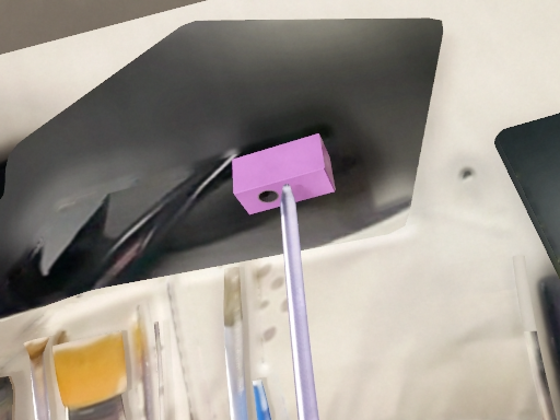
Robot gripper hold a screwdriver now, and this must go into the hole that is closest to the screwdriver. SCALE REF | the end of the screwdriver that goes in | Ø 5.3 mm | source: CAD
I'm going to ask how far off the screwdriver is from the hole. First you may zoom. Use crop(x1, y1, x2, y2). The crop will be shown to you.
crop(200, 100, 370, 270)
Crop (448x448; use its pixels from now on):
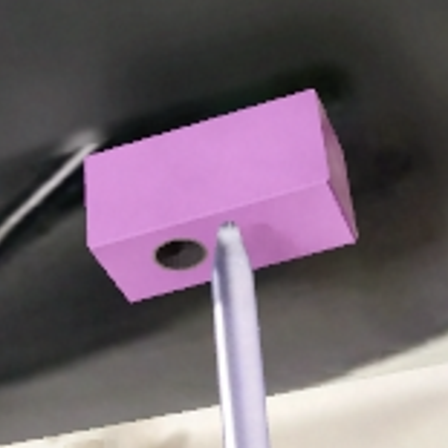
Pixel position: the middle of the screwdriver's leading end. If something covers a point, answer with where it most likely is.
(227, 226)
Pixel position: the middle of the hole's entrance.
(180, 254)
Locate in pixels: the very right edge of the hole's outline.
(204, 252)
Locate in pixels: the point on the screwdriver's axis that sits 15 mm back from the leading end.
(237, 326)
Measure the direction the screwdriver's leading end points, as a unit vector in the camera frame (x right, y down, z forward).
[-0.07, -0.83, 0.55]
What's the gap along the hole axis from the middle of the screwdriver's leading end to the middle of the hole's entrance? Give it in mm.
4 mm
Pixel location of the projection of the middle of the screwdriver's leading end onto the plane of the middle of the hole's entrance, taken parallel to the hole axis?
(225, 202)
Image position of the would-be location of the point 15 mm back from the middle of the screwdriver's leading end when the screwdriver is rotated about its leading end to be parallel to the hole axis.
(238, 325)
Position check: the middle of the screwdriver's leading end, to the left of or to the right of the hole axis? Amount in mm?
right, 7 mm
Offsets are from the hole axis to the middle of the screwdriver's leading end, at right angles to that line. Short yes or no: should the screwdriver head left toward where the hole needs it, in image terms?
Yes
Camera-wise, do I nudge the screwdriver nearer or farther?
farther
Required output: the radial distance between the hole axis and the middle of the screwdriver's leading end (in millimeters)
12 mm
